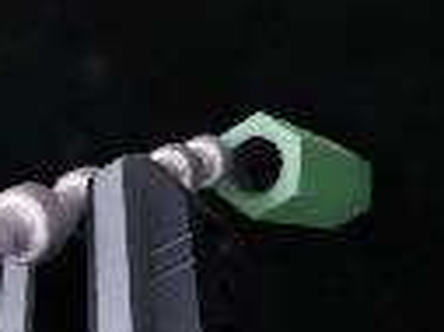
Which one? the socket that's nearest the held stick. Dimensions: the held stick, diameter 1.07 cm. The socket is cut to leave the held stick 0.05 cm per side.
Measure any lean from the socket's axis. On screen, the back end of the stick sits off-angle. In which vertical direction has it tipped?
Down
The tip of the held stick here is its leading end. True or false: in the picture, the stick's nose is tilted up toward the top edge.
True
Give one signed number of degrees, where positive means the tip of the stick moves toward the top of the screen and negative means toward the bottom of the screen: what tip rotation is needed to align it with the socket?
-12
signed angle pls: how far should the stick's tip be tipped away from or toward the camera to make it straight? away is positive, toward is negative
-9°
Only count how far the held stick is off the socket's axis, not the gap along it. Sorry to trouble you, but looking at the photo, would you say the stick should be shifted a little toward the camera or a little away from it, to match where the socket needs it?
toward
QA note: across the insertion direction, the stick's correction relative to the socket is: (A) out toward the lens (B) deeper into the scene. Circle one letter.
A
